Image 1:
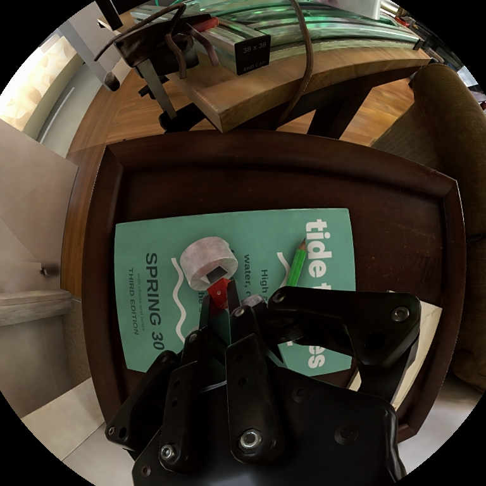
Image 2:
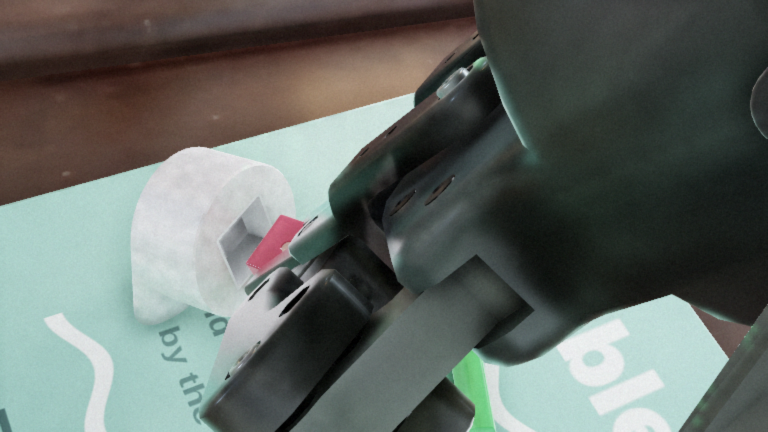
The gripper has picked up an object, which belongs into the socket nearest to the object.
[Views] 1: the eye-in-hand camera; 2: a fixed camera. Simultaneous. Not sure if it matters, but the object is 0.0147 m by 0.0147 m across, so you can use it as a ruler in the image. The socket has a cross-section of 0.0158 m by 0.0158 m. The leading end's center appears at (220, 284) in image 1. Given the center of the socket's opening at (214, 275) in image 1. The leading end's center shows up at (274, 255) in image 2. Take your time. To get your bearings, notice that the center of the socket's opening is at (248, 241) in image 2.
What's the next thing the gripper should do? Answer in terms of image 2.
Tilt the object's rear end 2 degrees toward the top of the picture and 3 degrees further from the camera, pivoting on its leading end. Turn it 10 degrees clockwise, as seen from its rear end. Move the object 1.3 mm toward the top of the picture and 1.6 mm nearer to the camera. Then push it straight in.
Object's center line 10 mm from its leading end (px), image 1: (226, 297)
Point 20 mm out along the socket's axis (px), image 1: (228, 299)
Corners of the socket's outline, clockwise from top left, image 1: (200, 278), (219, 265), (228, 272), (210, 284)
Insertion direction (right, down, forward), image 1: [-0.49, -0.70, 0.51]
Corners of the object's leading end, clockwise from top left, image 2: (280, 213), (303, 249), (269, 297), (244, 263)
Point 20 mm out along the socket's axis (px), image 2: (317, 263)
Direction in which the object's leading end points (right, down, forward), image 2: [-0.81, -0.26, 0.52]
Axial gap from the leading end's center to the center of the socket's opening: 7.2 mm
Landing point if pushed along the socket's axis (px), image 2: (250, 248)
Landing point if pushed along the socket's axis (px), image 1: (215, 276)
